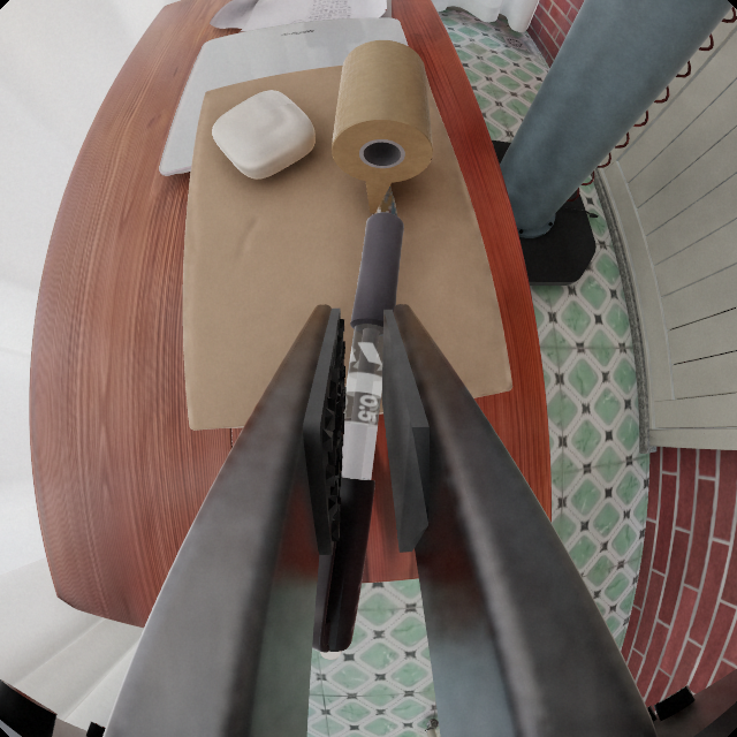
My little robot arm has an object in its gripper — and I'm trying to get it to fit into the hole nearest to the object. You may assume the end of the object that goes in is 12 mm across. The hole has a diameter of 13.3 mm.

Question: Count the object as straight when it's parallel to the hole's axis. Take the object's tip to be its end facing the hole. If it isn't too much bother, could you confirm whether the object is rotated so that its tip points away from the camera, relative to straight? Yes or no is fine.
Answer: Yes

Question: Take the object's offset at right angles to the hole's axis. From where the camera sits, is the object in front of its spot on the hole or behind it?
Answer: behind

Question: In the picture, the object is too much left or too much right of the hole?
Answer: Too much right

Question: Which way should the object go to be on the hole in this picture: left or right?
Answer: left

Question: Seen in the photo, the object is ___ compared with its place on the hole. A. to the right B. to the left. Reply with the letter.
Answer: A

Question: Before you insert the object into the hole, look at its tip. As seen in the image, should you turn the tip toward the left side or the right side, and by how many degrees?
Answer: The left side, 5 degrees
